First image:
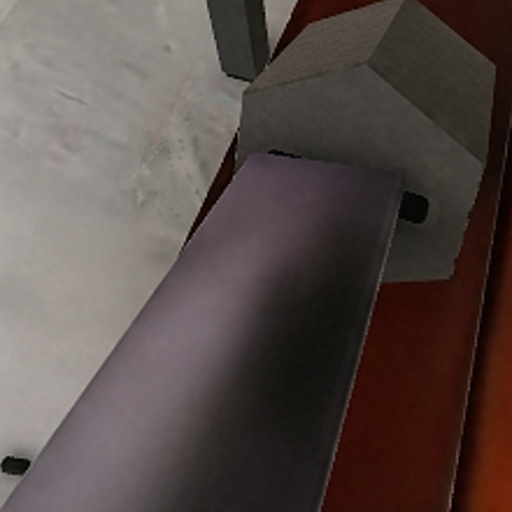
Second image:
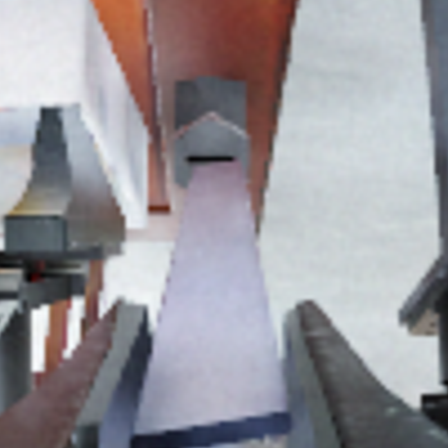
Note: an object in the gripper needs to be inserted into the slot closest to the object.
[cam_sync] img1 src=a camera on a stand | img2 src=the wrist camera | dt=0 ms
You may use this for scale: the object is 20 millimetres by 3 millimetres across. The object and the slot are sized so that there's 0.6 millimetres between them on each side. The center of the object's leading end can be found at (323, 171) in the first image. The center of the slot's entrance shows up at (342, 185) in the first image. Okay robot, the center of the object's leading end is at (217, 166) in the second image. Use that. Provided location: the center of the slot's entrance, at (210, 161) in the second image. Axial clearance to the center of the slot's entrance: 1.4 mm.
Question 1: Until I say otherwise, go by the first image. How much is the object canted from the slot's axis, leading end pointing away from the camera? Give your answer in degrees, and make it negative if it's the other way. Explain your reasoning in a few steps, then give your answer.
Leading end at (323, 171)
30 mm back along its center line: (233, 357)
If it were straight, that would be at (226, 349)
The difference has a component of 3.1 px away from the camera
At about 7.72 px/mm, that's 3.1 / 7.72 = 0.4 mm
Its rear end leans asin(0.4 / 30) = 1° that way, so its leading end points towards the camera
So: -1
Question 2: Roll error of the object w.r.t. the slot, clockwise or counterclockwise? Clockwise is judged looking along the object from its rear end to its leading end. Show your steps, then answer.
Across its leading end, its midline runs from (249, 161) to (405, 183)
Matched to the slot, that would run from (250, 149) to (403, 196)
So it's rolled about 11° counterclockwise
So: Counterclockwise
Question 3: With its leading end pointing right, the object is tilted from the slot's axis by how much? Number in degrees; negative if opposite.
-1
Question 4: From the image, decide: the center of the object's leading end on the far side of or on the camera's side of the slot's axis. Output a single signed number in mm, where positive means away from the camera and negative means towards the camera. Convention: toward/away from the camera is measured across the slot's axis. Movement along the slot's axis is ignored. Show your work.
Leading end at (323, 171), slot at (342, 185)
Gap along the axis ≈ 1.4 mm
Pushed straight in, it lands at (326, 166)
Its miss has a component of 8.9 px towards the camera
Scale that way ≈ 6.38 px/mm
Offset = 8.9 / 6.38 = 1.4 mm
So: -1.4
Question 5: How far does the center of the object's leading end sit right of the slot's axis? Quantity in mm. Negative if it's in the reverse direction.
-2.9
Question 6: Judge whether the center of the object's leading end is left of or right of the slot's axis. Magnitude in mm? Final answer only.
Left, 2.9 mm
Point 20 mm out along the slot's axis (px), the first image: (293, 289)
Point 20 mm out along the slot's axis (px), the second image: (211, 167)
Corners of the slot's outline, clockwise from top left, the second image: (184, 156), (237, 156), (237, 166), (184, 166)
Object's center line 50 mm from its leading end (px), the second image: (216, 182)
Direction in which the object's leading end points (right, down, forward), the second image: [0.04, -0.21, 0.98]
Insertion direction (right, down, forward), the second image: [0.02, -0.23, 0.97]
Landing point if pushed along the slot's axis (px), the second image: (217, 166)
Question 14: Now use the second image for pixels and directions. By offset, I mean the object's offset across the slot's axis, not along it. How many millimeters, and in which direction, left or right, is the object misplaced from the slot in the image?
2.5 mm, right
